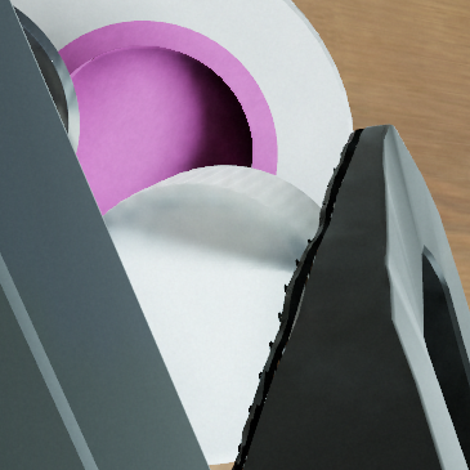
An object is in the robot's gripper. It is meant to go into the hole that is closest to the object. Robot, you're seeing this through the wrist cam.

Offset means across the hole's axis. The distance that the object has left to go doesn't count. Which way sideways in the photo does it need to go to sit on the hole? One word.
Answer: left

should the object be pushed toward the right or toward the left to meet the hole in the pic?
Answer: toward the left

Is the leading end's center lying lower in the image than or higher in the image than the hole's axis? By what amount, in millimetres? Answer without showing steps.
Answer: Lower, 10.5 mm

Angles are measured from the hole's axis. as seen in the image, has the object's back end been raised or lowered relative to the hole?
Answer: it's been raised.

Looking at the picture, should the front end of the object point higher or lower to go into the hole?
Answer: higher

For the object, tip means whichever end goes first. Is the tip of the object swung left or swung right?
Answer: It's swung right.

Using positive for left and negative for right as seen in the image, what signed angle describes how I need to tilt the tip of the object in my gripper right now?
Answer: 12°

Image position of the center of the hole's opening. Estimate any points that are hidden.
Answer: [145, 153]

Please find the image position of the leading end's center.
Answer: [228, 294]

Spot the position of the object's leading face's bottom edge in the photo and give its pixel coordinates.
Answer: [227, 420]

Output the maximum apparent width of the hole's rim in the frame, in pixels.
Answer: 216 px

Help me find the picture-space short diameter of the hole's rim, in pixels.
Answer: 210 px

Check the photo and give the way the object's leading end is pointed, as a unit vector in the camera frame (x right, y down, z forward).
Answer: [0.22, -0.10, 0.97]

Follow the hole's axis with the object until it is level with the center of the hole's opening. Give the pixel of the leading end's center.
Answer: [237, 225]
